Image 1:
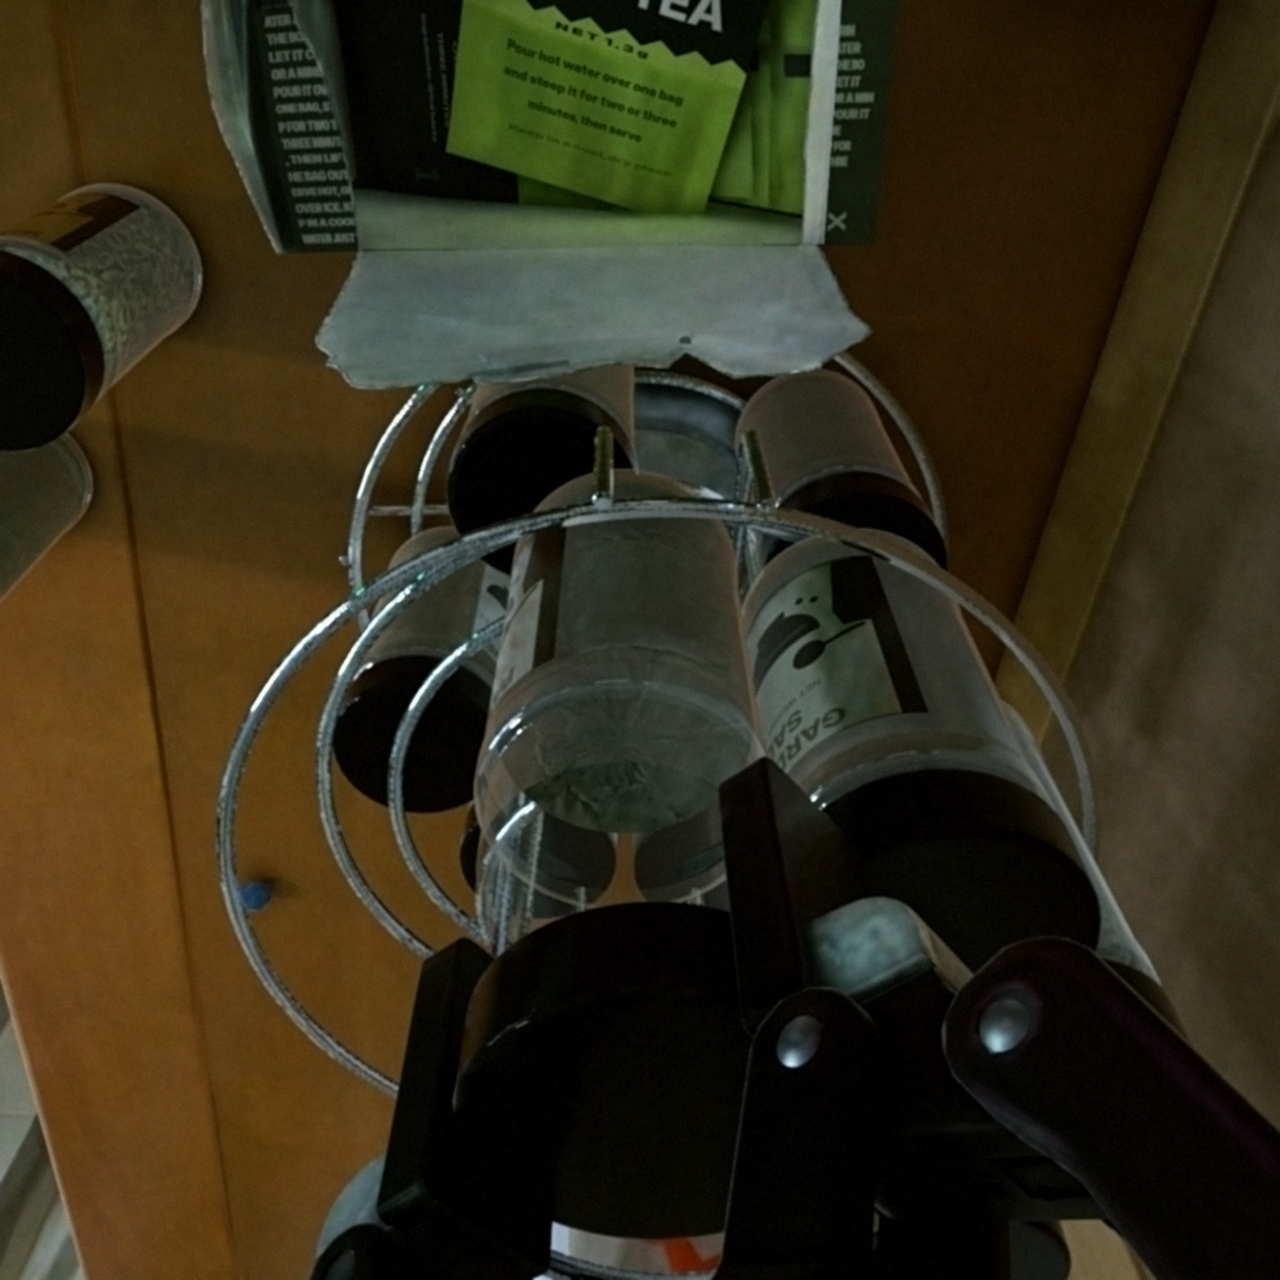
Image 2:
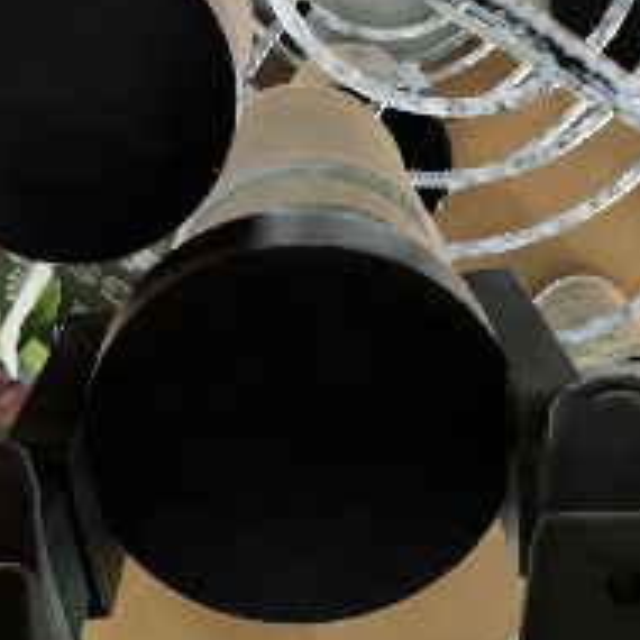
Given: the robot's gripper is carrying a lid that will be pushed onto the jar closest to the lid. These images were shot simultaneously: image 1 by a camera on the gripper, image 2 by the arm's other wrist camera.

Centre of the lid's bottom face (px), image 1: (654, 1034)
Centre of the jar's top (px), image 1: (623, 808)
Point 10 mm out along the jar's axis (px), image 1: (623, 855)
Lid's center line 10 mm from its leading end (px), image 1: (654, 1109)
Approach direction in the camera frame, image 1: [-0.01, -0.53, 0.85]
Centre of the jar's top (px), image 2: (308, 306)
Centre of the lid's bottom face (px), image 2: (299, 401)
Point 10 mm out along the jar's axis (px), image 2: (310, 333)
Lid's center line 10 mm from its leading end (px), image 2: (302, 447)
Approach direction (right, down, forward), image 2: [0.05, -0.24, 0.97]
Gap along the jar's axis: 38 mm
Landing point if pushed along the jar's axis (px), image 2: (296, 281)
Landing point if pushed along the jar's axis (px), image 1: (649, 820)

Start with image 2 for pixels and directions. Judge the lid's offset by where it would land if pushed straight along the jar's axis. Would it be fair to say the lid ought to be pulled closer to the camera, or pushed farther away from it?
pushed

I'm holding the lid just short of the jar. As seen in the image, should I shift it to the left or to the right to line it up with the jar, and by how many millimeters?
To the right, 2 mm

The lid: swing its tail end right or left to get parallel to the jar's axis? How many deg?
1 deg left

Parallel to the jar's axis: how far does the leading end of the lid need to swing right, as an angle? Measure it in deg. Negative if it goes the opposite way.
1

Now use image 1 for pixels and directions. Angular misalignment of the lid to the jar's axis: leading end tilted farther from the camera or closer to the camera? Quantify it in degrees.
0 deg
